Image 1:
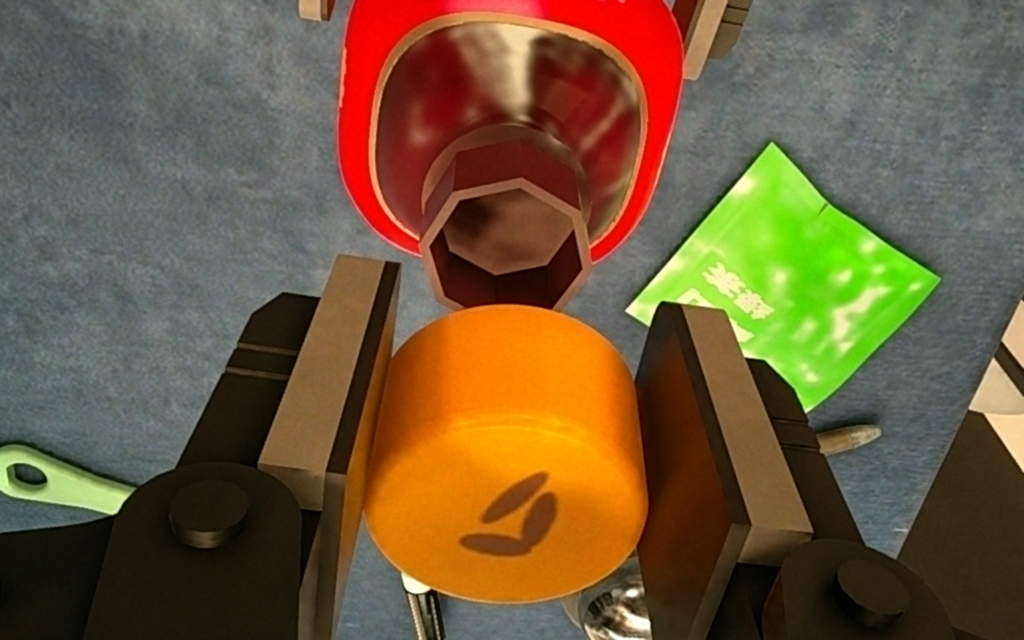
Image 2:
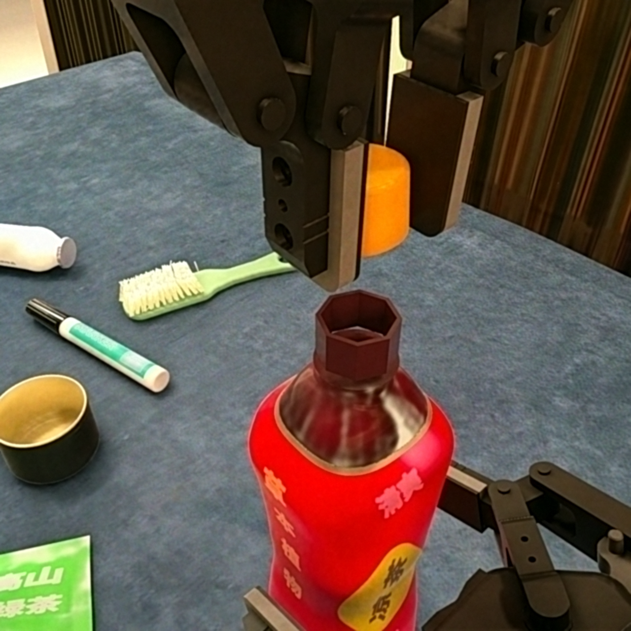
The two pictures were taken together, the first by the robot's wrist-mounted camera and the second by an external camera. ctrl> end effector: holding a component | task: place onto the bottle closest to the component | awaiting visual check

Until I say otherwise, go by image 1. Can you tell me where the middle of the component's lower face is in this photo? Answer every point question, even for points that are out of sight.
(507, 404)
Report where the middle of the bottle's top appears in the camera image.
(506, 258)
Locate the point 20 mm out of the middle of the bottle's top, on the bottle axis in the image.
(506, 336)
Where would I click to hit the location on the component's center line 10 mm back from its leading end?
(506, 466)
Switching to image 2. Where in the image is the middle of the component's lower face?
(350, 228)
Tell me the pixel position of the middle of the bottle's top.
(358, 316)
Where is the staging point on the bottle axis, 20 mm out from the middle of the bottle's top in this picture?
(361, 259)
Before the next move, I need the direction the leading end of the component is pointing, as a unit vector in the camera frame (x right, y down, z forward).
[0.06, 0.80, 0.60]
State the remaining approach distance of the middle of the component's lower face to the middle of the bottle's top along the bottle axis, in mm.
28.5 mm
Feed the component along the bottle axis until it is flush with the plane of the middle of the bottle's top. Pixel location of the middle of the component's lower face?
(347, 310)
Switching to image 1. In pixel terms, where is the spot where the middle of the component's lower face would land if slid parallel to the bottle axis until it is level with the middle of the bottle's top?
(507, 282)
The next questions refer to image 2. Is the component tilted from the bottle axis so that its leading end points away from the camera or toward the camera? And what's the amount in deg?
3° toward
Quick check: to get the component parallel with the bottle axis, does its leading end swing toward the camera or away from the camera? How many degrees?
3° away
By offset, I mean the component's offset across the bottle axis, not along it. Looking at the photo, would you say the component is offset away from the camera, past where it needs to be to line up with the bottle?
Yes
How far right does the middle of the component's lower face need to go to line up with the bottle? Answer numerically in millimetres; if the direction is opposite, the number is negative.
3.4
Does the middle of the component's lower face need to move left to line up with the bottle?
no
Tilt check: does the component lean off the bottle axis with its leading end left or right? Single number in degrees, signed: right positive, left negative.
4
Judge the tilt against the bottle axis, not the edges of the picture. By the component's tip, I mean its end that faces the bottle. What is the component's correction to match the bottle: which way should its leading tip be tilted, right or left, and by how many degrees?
Left, 4 degrees
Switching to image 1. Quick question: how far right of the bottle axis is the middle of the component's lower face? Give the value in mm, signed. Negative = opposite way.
0.2
